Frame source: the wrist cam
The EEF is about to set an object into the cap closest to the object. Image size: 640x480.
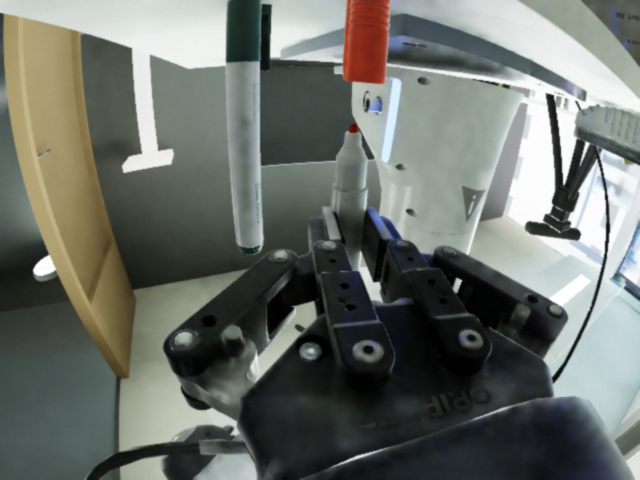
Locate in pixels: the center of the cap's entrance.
(365, 82)

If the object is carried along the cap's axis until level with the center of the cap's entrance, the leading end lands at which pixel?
(356, 81)

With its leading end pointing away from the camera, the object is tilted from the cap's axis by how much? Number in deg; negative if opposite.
-2

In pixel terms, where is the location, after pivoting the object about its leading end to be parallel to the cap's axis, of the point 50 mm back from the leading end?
(346, 223)

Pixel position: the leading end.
(353, 123)

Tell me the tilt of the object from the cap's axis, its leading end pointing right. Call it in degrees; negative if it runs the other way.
0

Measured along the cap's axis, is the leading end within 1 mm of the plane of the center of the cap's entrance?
no

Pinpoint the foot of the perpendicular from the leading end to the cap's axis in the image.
(362, 125)

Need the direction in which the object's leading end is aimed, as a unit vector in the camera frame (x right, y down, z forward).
[0.02, -0.85, -0.53]
